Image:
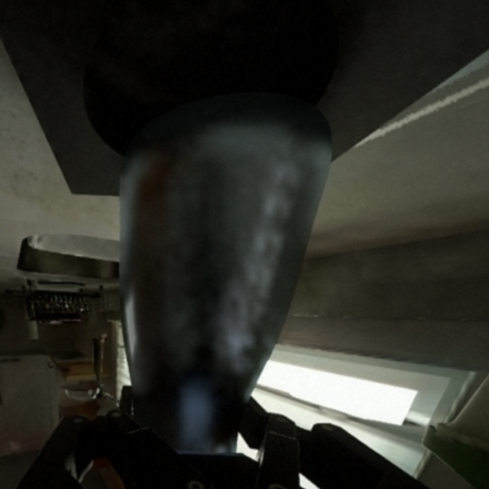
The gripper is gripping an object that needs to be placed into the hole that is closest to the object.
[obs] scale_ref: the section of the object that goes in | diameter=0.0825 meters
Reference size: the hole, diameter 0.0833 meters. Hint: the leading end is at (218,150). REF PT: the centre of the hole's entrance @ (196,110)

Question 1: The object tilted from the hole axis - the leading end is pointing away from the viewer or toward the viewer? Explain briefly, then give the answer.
If it were straight, the object would be seen about 66° from end-on
It's seen about 71° from end-on
Its tail end leans 71 - 66 = 5° away from the viewer, so its leading end points toward the viewer
=> Toward
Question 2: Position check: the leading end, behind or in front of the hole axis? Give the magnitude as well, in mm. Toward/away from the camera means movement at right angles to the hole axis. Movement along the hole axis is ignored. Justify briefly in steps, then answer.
Leading end at (218,150), hole at (196,110)
Gap along the axis ≈ 7.2 mm
Pushed straight in, it lands at (221,127)
Its miss has a component of 19.6 px away from the viewer
Scale that way ≈ 1.87 px/mm
Offset = 19.6 / 1.87 = 10.5 mm
=> Behind, 10.5 mm
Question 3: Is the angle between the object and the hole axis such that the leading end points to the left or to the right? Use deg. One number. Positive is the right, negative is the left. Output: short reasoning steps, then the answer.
Leading end at (218,150)
50 mm back along its center line: (201,285)
If it were straight, that would be at (202,285)
The difference has a component of 1.2 px to the left
At about 2.07 px/mm, that's 1.2 / 2.07 = 0.6 mm
Its tail end leans asin(0.6 / 50) = 1° that way, so its leading end points to the right
=> 1
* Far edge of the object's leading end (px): (212,182)
